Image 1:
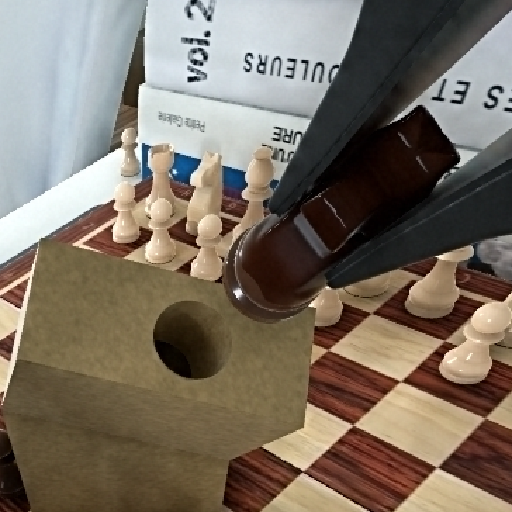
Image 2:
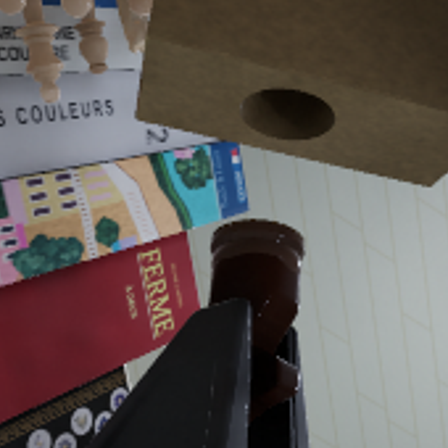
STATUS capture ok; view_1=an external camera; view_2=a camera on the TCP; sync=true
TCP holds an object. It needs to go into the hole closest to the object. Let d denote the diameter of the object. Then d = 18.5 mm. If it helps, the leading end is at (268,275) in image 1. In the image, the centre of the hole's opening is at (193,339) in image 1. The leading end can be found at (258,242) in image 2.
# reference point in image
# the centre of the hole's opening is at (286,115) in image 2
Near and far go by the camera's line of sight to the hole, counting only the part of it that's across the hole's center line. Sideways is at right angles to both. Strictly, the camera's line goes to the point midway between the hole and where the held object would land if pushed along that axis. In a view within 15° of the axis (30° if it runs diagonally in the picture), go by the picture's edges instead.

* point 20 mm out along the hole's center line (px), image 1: (235,297)
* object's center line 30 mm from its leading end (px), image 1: (377,183)
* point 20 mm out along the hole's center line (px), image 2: (274,204)
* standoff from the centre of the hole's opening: 28.4 mm
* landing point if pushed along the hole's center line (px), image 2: (276,114)
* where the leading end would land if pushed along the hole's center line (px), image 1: (201,339)
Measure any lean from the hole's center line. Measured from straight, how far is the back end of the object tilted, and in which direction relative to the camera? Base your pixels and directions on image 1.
8.0°, toward the camera
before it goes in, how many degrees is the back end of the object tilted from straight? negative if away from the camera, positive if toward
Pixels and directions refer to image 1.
+8.0°
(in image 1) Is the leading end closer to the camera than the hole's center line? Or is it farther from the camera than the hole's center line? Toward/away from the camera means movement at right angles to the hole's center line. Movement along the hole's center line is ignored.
farther
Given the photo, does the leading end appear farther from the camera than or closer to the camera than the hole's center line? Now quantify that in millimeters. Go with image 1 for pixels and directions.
farther, 1.7 mm
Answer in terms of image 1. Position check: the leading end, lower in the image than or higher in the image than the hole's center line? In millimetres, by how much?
lower, 1.5 mm
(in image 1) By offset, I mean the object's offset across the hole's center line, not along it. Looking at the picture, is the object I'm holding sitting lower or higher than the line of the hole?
lower
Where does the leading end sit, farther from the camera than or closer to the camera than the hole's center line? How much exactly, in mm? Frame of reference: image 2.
farther, 0.1 mm
